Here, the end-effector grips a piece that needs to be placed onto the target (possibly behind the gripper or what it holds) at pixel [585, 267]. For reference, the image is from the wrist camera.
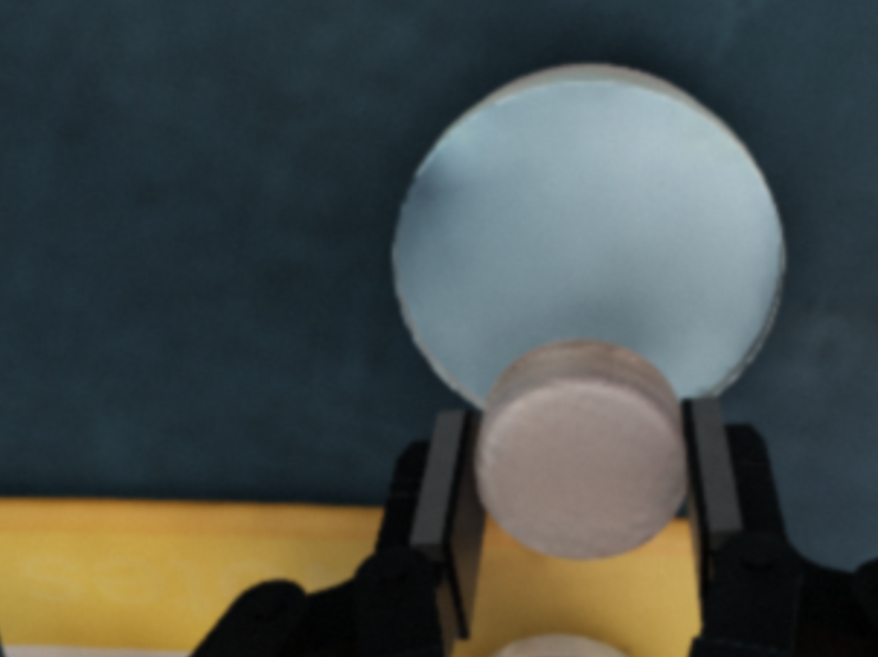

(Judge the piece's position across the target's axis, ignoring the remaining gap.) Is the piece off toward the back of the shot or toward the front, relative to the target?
Toward the back
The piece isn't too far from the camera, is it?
Yes, it is.
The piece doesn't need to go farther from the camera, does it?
No, it doesn't.
